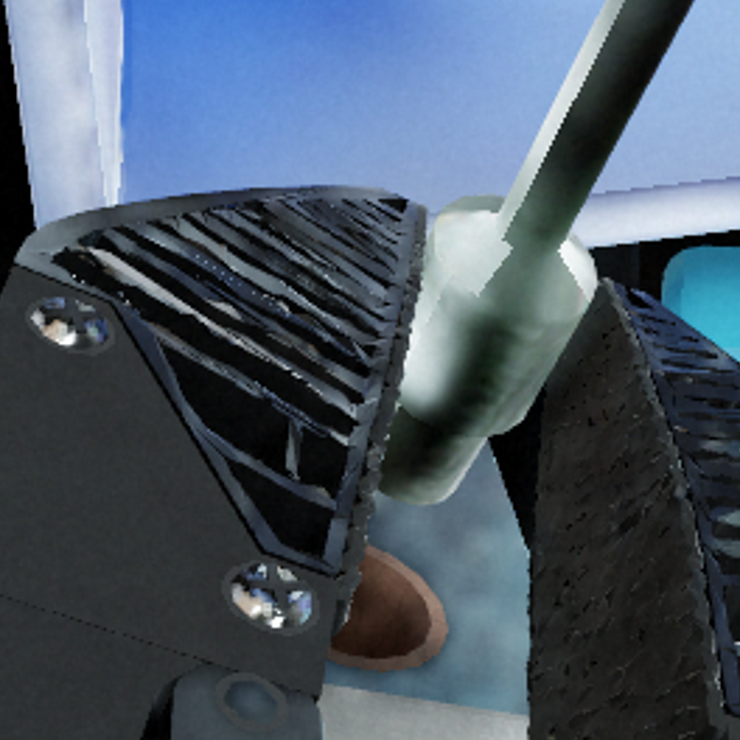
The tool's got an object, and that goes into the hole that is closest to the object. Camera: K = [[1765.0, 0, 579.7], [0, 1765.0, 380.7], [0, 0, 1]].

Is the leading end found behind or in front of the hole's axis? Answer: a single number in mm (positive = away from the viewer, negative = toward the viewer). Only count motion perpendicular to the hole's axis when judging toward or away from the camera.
-3.3

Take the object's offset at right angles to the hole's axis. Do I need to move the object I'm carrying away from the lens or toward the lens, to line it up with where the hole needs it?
I need to move it away from the lens.

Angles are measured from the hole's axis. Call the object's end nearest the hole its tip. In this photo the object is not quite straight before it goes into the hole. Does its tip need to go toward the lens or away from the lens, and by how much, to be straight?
Toward the lens, 16°

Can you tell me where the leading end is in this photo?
(408, 461)

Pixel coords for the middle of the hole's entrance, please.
(348, 598)

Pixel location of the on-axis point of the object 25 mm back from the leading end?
(496, 293)

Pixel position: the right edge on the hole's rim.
(430, 634)

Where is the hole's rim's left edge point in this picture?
(265, 561)

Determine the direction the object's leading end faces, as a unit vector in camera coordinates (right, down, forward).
[-0.39, 0.65, 0.65]

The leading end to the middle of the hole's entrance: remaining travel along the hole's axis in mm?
20.5 mm

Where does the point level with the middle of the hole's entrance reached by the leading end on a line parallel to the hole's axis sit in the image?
(338, 613)

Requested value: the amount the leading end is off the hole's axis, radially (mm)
3.3
